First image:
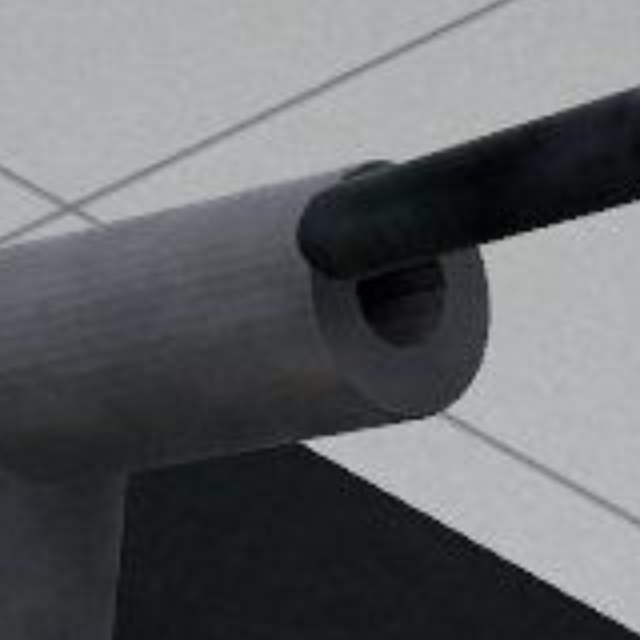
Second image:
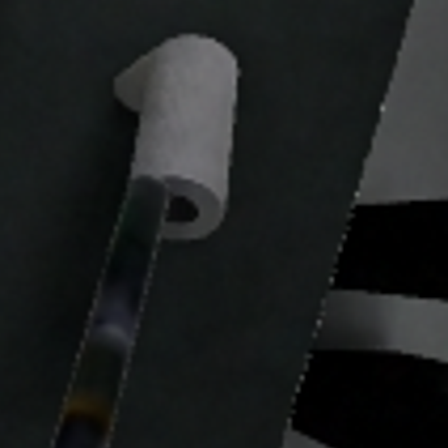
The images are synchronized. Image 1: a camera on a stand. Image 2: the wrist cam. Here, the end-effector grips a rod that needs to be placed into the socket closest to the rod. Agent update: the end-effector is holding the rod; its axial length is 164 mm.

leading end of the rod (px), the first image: [329, 237]
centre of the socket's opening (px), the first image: [402, 289]
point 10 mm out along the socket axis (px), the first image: [506, 267]
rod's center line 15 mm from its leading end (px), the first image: [469, 195]
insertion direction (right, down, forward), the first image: [-0.78, 0.07, 0.62]
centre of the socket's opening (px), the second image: [174, 209]
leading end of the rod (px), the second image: [151, 185]
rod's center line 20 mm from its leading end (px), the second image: [128, 269]
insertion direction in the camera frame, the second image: [0.11, -0.65, 0.75]
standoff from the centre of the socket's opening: 1.9 mm
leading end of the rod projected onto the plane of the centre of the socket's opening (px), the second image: [152, 177]
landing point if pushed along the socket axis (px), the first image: [309, 242]

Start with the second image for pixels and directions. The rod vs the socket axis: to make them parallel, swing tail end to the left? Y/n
no

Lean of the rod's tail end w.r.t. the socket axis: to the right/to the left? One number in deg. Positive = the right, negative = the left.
-4

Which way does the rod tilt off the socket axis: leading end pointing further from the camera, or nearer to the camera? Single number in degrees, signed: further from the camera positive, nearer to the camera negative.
5

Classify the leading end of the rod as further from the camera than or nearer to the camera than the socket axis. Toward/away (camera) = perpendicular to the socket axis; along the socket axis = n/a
nearer

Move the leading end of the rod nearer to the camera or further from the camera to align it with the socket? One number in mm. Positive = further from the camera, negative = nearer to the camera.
7.7

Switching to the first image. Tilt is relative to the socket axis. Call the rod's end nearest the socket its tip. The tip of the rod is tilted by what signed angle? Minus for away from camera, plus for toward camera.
-6°
